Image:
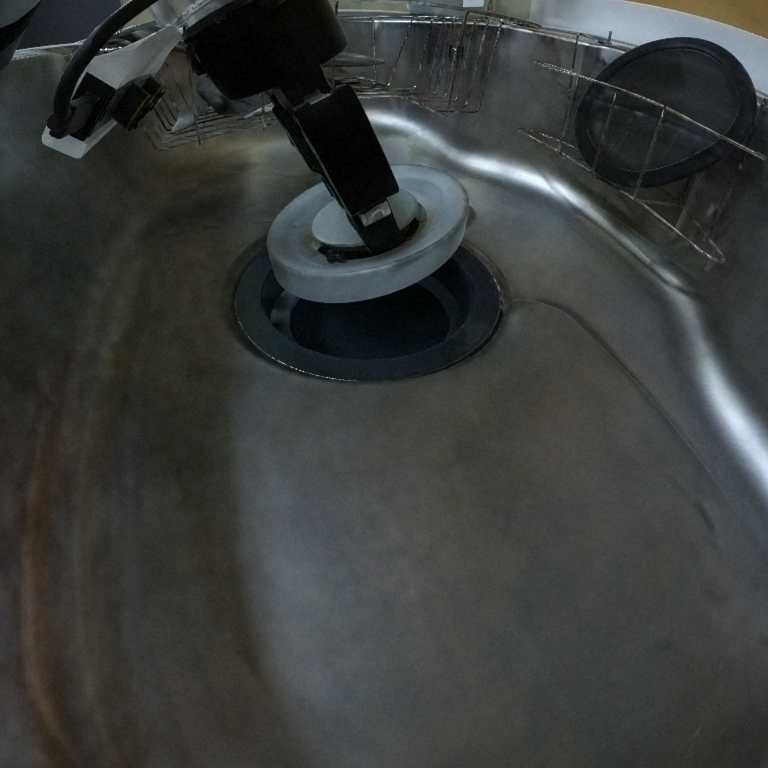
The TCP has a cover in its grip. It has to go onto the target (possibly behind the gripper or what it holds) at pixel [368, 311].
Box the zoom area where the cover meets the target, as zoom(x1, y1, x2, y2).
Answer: zoom(210, 160, 530, 480)
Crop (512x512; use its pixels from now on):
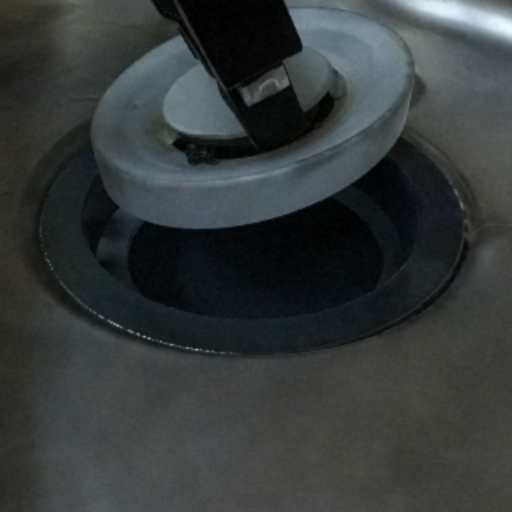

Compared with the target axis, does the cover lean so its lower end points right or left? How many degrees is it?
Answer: right, 14°

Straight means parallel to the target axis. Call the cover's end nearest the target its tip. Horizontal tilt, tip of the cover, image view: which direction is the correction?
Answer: Left

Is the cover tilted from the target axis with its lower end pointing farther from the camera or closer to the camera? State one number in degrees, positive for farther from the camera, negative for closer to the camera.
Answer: 6

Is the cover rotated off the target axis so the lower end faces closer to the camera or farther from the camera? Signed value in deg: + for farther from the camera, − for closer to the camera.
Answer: 6

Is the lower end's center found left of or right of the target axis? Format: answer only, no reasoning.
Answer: left

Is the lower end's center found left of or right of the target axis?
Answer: left

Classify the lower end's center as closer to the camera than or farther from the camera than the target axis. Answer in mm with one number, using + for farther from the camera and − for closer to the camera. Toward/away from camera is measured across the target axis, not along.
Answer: 29

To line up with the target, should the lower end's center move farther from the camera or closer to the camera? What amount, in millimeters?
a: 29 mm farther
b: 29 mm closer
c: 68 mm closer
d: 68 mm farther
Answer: b
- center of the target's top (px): (254, 242)
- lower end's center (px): (248, 114)
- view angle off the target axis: 50°
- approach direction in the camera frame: [-0.04, 0.64, 0.77]
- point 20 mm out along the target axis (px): (254, 207)
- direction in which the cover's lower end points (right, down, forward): [0.21, 0.54, 0.81]
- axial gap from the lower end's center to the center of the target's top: 52 mm
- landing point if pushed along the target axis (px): (247, 205)
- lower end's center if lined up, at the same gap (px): (255, 147)
